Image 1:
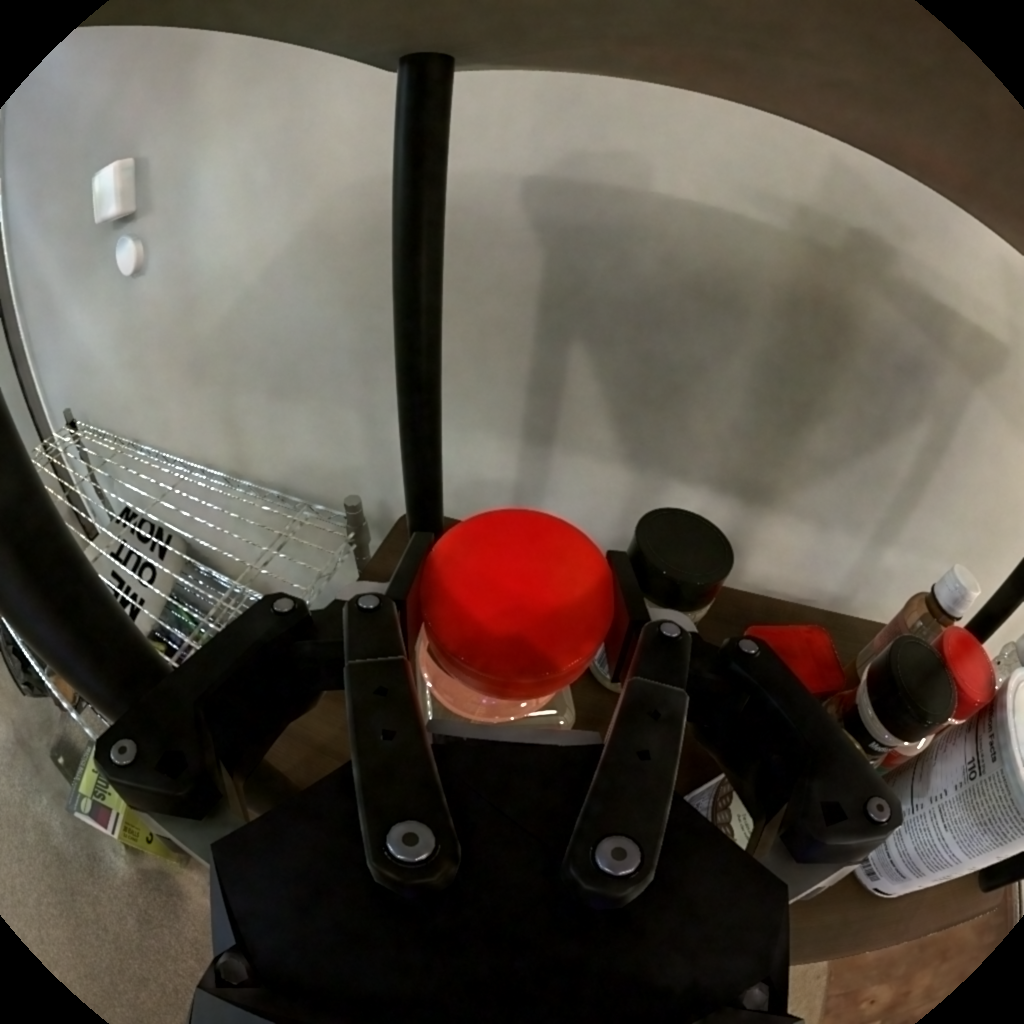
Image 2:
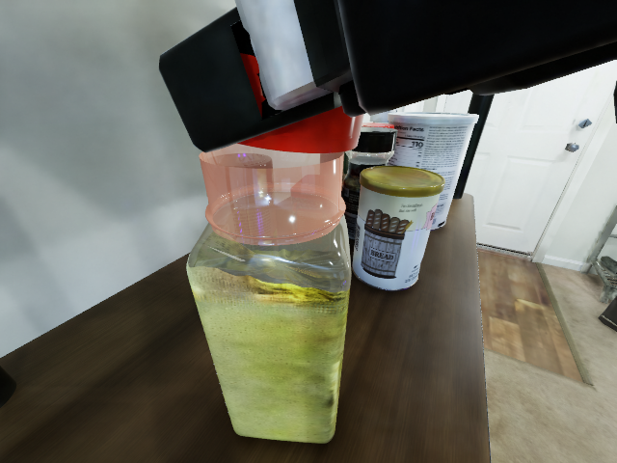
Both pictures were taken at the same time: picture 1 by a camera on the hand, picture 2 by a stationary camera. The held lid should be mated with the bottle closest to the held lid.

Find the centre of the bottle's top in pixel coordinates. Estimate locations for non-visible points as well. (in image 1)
(493, 652)
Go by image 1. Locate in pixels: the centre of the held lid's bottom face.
(514, 615)
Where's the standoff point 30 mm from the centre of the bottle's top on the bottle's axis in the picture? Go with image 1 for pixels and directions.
(498, 602)
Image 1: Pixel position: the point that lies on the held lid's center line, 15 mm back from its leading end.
(518, 591)
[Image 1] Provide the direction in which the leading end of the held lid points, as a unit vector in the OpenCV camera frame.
[-0.07, 0.64, 0.76]
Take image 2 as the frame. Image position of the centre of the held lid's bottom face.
(279, 131)
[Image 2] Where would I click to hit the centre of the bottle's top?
(277, 201)
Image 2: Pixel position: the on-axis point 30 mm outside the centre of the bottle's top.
(271, 114)
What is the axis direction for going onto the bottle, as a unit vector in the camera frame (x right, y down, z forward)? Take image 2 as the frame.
[0.00, 0.88, 0.48]
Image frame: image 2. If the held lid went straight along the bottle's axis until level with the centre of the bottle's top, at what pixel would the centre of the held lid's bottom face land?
(283, 196)
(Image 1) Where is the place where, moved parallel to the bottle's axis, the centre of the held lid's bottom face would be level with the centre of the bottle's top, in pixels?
(508, 655)
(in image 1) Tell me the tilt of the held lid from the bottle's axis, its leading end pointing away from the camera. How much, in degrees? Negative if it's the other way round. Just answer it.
9
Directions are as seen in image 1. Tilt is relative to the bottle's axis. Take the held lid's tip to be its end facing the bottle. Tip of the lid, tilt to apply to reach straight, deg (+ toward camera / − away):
9°
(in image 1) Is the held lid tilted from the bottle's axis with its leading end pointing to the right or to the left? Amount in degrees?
0 deg
